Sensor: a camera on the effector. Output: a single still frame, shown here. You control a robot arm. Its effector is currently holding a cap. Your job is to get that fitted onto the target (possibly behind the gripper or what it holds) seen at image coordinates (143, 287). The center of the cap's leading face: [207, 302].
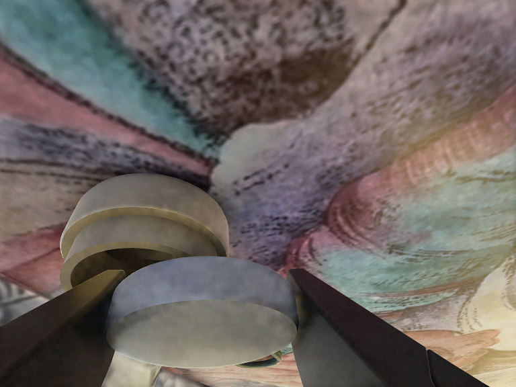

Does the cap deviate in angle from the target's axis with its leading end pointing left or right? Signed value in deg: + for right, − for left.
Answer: 0
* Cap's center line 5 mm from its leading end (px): [206, 325]

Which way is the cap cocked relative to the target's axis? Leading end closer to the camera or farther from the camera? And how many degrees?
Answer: Closer, 3°

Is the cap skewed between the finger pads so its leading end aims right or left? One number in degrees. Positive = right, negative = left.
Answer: 0
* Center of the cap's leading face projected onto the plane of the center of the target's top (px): [208, 288]

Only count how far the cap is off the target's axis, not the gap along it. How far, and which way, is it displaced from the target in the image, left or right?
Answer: 14.5 mm right
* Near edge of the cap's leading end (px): [222, 255]
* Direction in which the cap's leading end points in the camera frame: [-0.07, -0.72, 0.69]
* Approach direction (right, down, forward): [-0.08, -0.68, 0.73]
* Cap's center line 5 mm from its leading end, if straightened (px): [206, 324]
